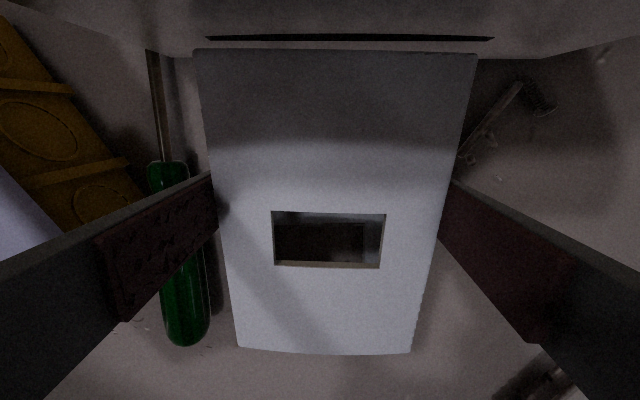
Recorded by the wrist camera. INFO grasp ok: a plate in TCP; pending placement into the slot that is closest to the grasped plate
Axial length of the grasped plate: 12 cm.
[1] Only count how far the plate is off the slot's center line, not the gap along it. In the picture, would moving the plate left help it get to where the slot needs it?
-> No
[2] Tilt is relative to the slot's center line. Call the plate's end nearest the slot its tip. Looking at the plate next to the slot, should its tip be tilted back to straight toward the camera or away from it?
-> Its tip should be tilted back away from the camera.
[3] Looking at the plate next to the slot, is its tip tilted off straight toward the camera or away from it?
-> Its tip is tilted off toward the camera.
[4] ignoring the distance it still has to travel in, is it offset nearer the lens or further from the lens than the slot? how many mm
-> nearer the lens, 2.4 mm
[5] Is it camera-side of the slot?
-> Yes.
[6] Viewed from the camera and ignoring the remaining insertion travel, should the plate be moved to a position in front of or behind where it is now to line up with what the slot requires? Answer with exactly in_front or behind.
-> behind
